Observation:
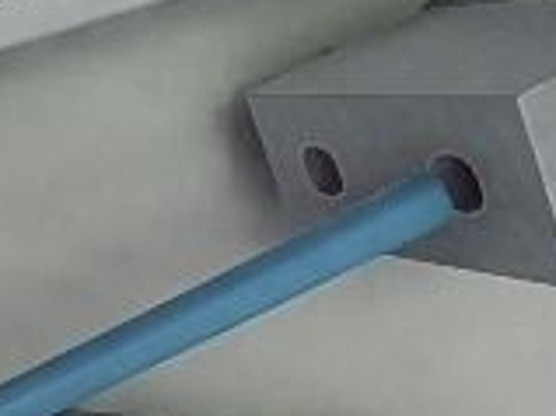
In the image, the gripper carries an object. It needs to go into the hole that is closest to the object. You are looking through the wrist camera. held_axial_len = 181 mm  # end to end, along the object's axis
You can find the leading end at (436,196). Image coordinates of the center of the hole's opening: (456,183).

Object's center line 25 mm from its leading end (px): (276,275)
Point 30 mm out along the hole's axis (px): (266,275)
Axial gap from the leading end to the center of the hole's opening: 4.6 mm
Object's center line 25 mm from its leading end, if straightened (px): (276,273)

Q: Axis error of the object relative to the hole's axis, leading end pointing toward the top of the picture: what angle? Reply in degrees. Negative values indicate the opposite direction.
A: 0.6

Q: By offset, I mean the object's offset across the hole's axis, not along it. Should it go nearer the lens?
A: No

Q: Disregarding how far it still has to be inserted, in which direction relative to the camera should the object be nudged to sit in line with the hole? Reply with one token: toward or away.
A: away
